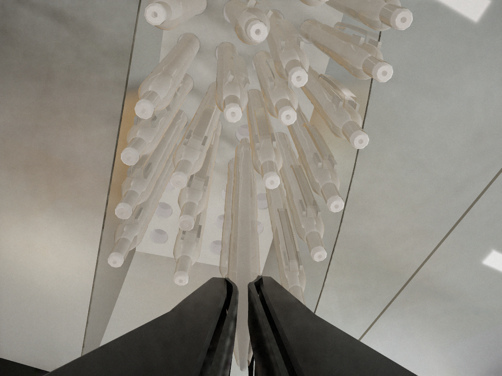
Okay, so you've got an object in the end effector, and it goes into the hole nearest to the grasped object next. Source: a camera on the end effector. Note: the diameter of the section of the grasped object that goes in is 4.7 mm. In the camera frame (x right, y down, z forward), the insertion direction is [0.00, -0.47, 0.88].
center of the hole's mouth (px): (245, 134)
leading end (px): (245, 140)
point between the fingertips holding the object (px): (243, 307)
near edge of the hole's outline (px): (245, 124)
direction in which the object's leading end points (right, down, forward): [-0.01, -0.45, 0.90]
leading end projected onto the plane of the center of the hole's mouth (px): (245, 140)
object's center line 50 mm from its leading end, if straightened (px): (244, 188)
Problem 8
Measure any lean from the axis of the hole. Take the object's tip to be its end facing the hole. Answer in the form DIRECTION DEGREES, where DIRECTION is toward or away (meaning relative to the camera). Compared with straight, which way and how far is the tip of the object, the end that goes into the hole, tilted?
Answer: away 2
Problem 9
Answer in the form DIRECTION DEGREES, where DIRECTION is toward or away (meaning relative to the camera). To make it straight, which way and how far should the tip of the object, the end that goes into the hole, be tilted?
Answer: toward 2
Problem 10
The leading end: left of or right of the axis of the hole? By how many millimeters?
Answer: left, 0.2 mm
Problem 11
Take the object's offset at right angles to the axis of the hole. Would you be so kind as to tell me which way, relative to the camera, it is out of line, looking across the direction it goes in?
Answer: Away from the camera
